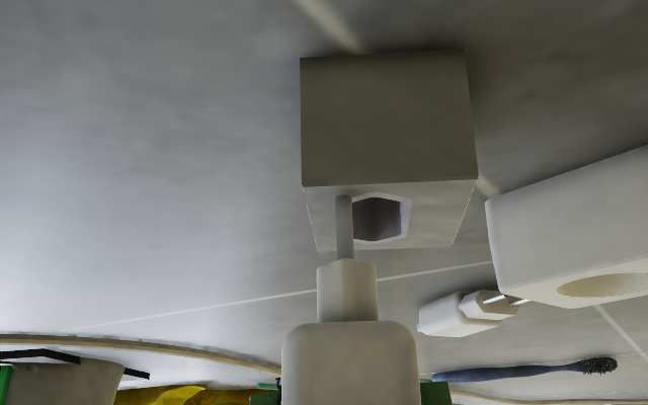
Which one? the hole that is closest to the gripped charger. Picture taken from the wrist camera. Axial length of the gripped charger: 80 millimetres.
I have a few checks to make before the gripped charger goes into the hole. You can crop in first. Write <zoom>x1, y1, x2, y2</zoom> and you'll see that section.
<zoom>140, 5, 540, 405</zoom>
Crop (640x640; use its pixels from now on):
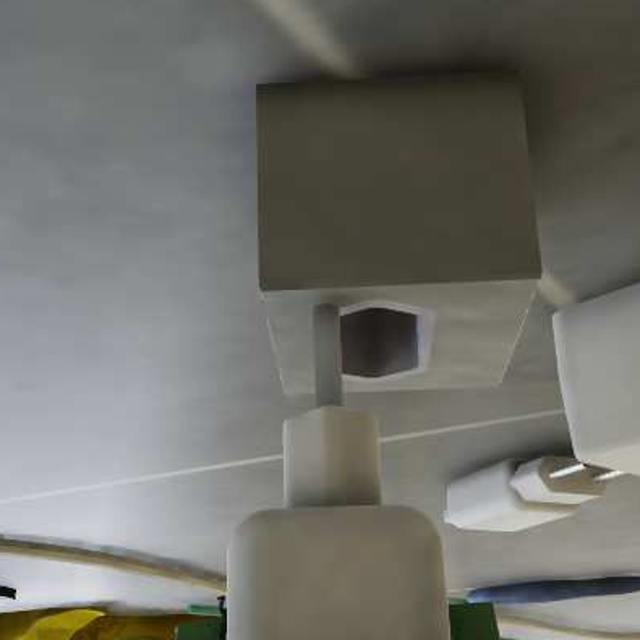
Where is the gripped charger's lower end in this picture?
[327, 336]
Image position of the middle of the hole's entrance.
[374, 345]
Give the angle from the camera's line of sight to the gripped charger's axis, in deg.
65°
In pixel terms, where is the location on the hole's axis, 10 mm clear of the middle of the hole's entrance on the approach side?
[377, 405]
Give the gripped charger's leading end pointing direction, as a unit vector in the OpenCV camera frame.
[-0.02, -0.89, 0.45]
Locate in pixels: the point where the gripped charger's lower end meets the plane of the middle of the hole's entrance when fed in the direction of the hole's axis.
[326, 325]
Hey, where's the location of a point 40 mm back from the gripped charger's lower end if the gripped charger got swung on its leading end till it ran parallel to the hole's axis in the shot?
[337, 605]
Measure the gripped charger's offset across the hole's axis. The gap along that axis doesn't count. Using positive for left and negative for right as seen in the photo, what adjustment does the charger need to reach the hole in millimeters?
-7.3 mm
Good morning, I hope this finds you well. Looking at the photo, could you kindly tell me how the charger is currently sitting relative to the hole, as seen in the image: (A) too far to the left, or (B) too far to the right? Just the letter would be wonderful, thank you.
A
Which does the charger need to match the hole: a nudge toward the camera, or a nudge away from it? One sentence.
It needs a nudge away from the camera.
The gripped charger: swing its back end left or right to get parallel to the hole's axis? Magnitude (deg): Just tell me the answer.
0°
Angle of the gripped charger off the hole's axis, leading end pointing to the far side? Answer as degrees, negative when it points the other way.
6
